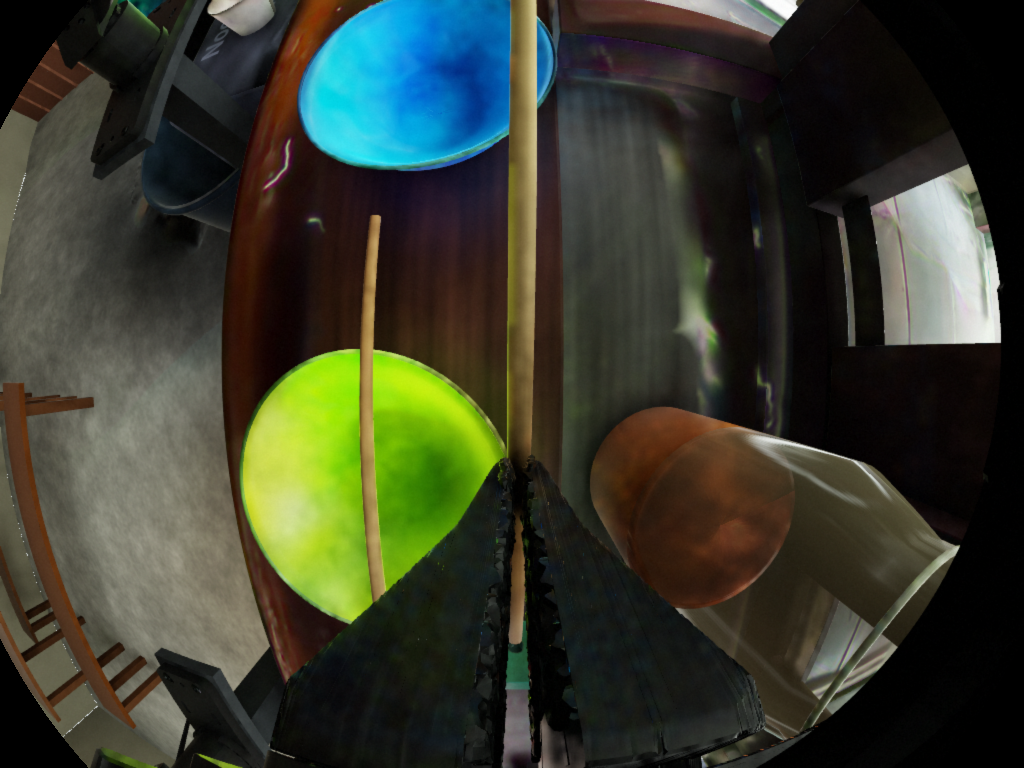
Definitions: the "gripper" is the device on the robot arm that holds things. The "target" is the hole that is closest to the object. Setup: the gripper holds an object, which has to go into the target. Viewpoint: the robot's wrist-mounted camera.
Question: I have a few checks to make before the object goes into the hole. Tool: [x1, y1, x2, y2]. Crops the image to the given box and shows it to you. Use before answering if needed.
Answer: [480, 590, 580, 690]
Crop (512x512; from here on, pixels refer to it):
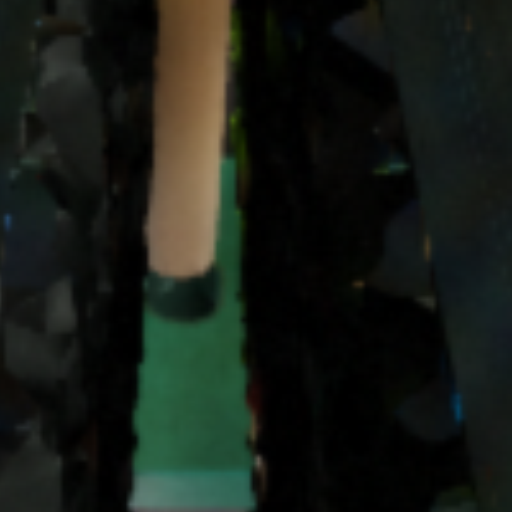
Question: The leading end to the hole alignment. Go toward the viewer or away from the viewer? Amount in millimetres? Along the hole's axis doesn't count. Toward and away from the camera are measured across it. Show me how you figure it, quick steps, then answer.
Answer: Leading end at (179, 246), hole at (183, 287)
Gap along the axis ≈ 21.1 mm
Pushed straight in, it lands at (178, 321)
Its miss has a component of 34.3 px toward the viewer
Scale that way ≈ 8.85 px/mm
Offset = 34.3 / 8.85 = 3.9 mm
Final answer: Away, 3.9 mm
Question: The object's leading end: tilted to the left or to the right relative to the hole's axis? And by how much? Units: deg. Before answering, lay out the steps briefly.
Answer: Leading end at (179, 246)
30 mm back along its center line: (182, 109)
If it were straight, that would be at (181, 107)
The difference has a component of 1.2 px to the right
At about 12.88 px/mm, that's 1.2 / 12.88 = 0.1 mm
Its back end leans asin(0.1 / 30) = 0° that way
Final answer: 0°
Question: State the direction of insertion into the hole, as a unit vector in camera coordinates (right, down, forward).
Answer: [0.00, 0.86, 0.51]
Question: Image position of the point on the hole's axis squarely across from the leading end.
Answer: (185, 208)
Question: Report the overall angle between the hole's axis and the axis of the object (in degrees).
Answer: 0°
